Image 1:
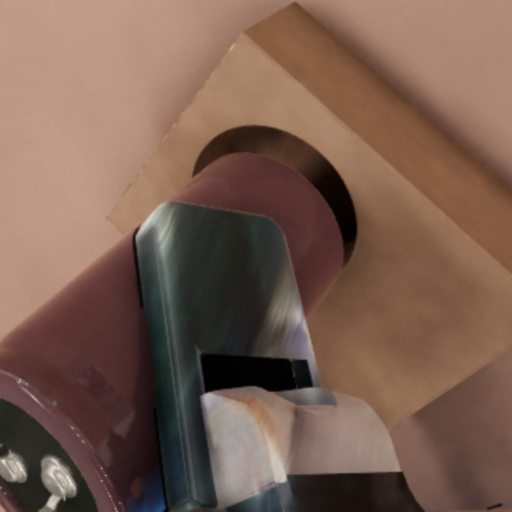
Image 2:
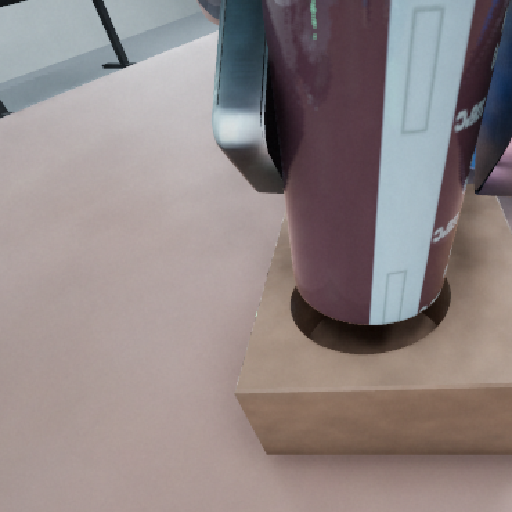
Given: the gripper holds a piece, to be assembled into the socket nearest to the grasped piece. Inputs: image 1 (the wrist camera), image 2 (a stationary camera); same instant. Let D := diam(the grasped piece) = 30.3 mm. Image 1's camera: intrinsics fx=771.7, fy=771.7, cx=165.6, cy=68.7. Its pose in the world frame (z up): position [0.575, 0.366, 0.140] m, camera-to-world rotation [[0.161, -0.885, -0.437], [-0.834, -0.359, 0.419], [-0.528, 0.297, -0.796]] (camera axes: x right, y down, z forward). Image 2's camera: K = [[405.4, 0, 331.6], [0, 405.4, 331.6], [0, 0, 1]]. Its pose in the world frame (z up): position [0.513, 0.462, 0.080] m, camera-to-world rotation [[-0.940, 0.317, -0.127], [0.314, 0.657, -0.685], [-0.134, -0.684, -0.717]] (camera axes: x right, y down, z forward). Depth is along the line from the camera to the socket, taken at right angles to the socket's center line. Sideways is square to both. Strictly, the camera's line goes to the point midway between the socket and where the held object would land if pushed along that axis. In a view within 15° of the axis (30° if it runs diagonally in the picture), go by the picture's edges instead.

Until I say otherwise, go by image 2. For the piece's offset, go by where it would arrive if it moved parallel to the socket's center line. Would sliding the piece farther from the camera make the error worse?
Yes

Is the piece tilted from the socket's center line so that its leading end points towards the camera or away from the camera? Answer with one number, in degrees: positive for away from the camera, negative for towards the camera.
+1.0

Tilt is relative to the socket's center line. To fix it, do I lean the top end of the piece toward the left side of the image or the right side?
Left side

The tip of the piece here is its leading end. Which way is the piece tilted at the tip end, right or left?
Left
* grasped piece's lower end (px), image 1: (267, 225)
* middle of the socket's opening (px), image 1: (269, 209)
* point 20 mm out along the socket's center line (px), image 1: (217, 263)
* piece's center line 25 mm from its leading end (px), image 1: (189, 306)
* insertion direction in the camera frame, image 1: [0.53, -0.30, 0.80]
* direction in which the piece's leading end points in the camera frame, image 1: [0.58, -0.37, 0.72]
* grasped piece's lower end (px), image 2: (367, 274)
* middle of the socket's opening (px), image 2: (368, 293)
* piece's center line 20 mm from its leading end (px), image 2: (372, 182)
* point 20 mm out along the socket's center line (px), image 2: (360, 207)
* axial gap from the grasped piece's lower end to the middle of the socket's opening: 3.6 mm
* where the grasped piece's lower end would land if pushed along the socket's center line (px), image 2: (369, 288)
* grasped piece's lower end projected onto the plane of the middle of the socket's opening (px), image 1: (275, 216)

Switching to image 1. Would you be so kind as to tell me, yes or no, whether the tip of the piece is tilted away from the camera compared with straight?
No

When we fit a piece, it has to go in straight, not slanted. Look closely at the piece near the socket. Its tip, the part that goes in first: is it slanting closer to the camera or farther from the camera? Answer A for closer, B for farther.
A
